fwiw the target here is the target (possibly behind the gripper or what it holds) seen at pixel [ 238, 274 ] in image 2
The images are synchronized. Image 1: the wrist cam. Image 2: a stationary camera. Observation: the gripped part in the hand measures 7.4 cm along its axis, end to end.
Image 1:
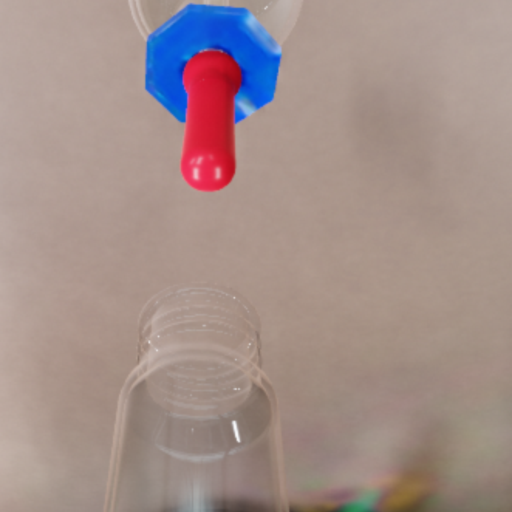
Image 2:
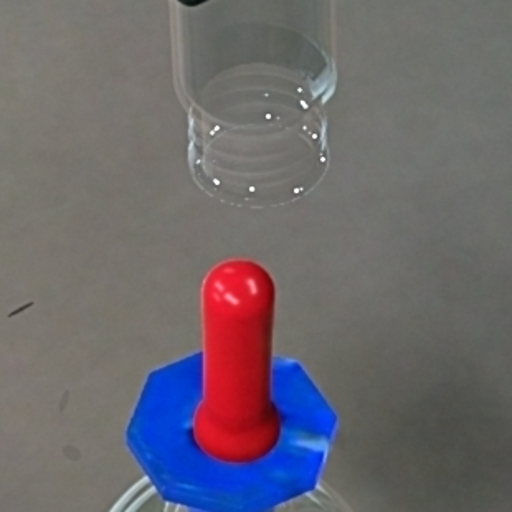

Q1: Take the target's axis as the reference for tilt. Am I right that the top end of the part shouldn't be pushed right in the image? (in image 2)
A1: No
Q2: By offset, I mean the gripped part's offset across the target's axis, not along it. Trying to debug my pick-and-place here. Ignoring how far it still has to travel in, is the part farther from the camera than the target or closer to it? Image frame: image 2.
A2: Closer
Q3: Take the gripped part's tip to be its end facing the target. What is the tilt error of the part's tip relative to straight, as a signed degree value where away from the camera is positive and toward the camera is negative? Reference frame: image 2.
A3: -6°
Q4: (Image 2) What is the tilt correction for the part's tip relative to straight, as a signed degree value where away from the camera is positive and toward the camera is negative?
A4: +6°
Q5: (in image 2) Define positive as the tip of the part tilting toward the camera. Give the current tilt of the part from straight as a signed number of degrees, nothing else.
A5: 6
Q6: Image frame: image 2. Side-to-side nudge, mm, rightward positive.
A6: -3.1 mm
